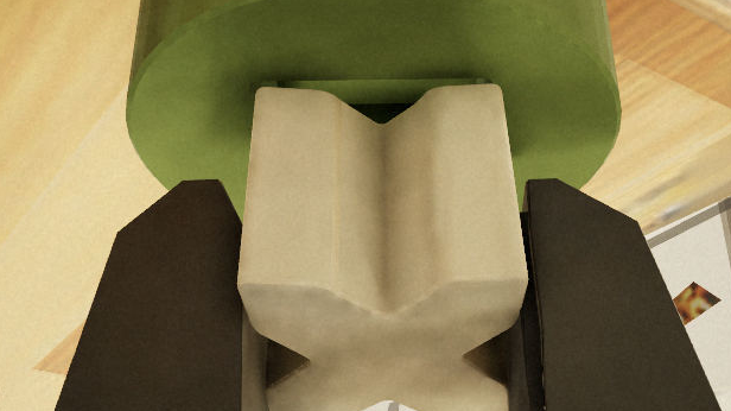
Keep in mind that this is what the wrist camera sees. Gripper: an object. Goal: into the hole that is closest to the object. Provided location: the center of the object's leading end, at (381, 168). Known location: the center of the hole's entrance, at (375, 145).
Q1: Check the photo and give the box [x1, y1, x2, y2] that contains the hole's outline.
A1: [247, 78, 496, 202]
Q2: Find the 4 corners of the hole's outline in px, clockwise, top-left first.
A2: (247, 81), (496, 78), (480, 199), (275, 202)
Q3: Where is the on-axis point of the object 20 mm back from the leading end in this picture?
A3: (385, 320)
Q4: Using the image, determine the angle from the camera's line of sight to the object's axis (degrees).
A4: 46 deg
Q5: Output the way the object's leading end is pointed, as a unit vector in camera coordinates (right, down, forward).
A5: [-0.03, -0.75, 0.66]
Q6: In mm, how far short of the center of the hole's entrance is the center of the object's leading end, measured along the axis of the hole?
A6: 5 mm
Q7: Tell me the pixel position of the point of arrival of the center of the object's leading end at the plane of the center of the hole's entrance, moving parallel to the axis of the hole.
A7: (381, 127)
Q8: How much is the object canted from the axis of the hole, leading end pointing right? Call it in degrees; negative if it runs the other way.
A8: -1
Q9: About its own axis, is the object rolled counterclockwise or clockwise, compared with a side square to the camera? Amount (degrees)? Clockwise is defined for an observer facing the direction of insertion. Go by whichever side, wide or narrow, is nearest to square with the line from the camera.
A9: 0 deg
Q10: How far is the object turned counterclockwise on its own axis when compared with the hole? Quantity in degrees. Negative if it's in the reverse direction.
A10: -1
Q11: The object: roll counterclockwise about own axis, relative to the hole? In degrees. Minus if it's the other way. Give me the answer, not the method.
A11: -1
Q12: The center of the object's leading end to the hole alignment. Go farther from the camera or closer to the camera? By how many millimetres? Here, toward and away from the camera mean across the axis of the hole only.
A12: Farther, 4 mm
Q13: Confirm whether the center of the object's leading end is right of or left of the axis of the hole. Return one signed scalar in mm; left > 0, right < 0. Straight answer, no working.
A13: -1
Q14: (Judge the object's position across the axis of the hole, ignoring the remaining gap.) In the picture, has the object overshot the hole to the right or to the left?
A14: It has overshot to the right.
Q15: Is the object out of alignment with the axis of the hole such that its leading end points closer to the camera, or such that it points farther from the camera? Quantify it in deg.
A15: Farther, 12 deg
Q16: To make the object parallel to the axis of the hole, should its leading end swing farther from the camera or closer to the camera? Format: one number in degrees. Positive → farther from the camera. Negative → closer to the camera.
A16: -12
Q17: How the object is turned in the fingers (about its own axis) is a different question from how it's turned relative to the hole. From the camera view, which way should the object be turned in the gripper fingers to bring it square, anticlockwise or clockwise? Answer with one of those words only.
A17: anticlockwise
